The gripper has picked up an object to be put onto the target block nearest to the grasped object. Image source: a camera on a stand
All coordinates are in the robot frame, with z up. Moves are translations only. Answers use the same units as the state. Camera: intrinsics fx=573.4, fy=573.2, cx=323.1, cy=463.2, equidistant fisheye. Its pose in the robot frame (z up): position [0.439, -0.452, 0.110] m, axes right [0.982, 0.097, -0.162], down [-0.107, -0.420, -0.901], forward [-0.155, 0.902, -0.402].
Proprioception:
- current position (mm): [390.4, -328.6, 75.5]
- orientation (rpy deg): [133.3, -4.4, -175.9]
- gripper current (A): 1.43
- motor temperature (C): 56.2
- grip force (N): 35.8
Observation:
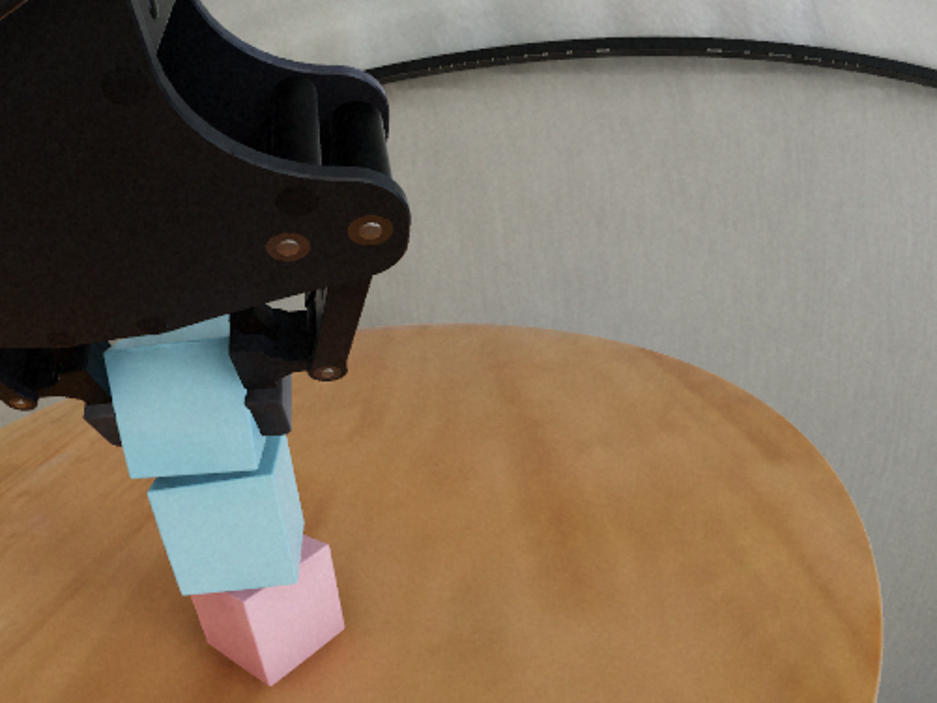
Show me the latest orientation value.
[133.3, -4.4, -175.9]
